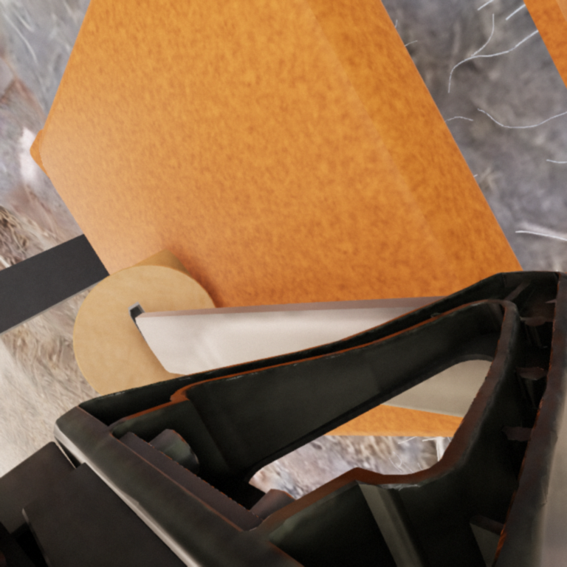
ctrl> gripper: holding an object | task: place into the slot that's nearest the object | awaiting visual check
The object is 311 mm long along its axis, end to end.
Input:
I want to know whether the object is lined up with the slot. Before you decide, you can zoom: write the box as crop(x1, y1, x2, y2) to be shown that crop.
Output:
crop(10, 120, 290, 400)
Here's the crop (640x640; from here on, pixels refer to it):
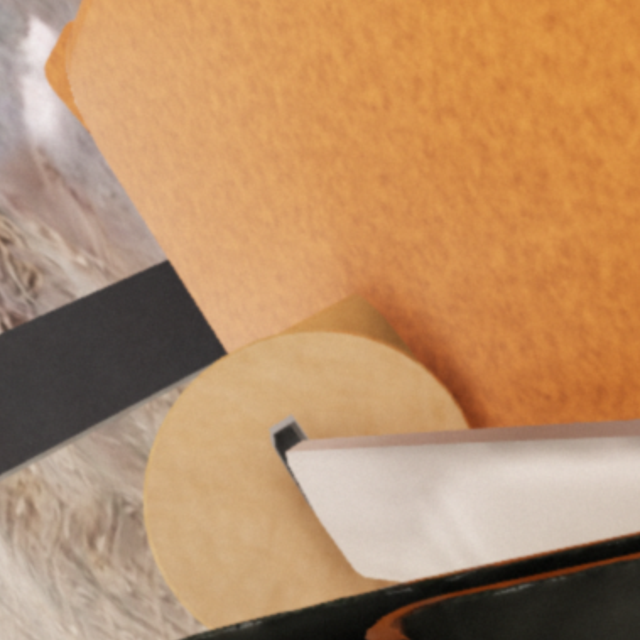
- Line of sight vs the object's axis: 26 degrees
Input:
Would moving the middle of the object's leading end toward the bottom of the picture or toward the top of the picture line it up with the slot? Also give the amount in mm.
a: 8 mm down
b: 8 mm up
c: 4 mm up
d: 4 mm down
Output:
c
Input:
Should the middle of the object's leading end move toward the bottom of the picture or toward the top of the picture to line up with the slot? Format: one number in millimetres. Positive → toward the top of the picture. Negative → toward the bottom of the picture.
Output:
4
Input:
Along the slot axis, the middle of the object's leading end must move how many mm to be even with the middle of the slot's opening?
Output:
Hard to tell from nearly end-on: roughly 0 to 17 mm. A look from the side would settle it.
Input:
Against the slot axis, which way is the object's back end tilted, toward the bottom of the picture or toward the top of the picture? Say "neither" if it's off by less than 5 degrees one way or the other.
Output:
neither
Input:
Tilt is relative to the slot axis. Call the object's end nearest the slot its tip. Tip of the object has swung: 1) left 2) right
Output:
1
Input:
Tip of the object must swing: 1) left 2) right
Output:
2
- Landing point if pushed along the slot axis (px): [321, 511]
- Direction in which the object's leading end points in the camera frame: [-0.65, 0.06, 0.76]
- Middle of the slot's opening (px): [322, 492]
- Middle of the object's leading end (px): [330, 512]
